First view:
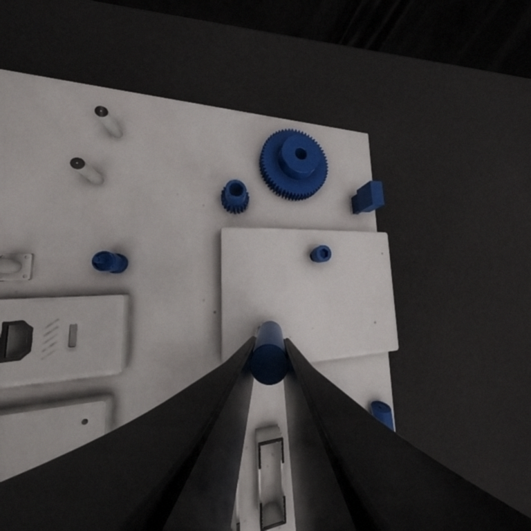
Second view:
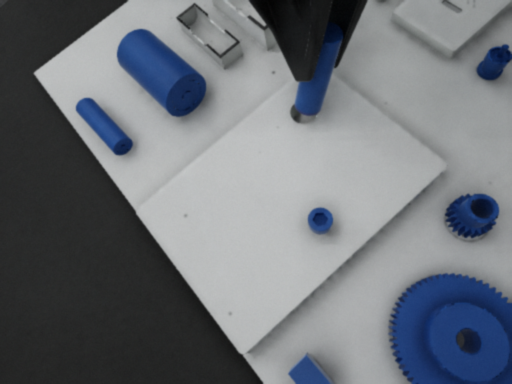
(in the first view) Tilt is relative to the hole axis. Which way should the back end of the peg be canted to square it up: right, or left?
It should be canted right.
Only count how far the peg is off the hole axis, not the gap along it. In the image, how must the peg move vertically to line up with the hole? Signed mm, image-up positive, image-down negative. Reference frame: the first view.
-4.5 mm
